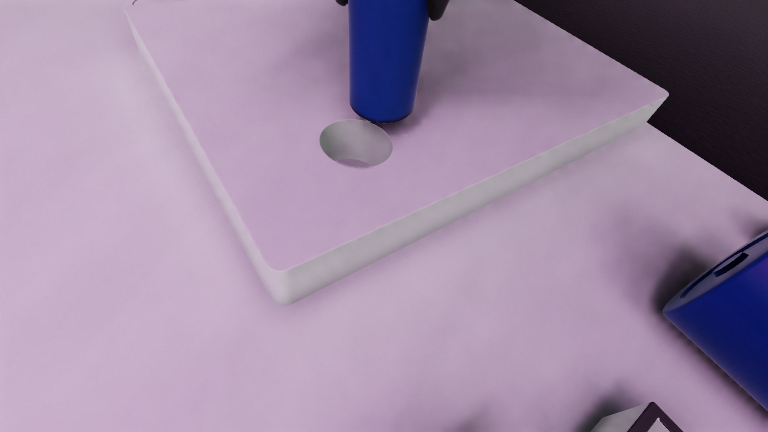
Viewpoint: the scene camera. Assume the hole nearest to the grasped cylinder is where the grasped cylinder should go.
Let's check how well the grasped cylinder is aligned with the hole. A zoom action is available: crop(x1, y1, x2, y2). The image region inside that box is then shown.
crop(230, 0, 520, 290)
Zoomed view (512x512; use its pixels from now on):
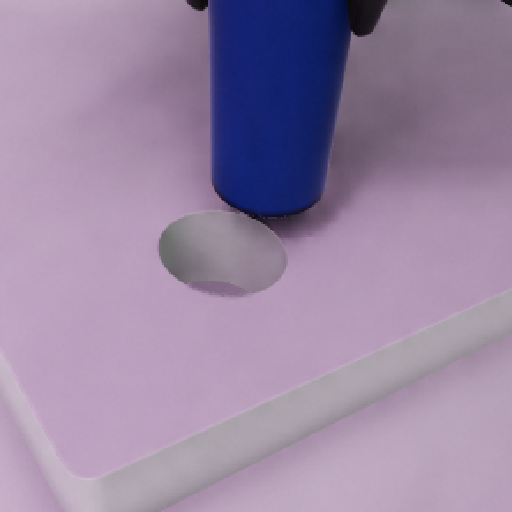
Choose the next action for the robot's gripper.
Tilt the grasped cylinder's back end 5 degrees to the right and 6 degrees away from the viewer, pivoting on its lower end. Shift the grasped cylinder 4.5 mm to the left and 8.2 mm toward the viewer. Then push it straight in.
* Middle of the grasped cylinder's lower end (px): (268, 180)
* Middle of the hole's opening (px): (223, 250)
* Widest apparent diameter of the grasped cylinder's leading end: 115 px
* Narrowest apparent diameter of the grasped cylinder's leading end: 75 px
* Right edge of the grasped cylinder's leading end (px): (325, 186)
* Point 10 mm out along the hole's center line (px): (232, 186)
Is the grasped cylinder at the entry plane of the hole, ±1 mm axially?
No
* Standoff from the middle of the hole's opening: 6.3 mm
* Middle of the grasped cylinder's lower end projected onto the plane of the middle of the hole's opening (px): (261, 218)
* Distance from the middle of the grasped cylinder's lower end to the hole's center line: 9.4 mm
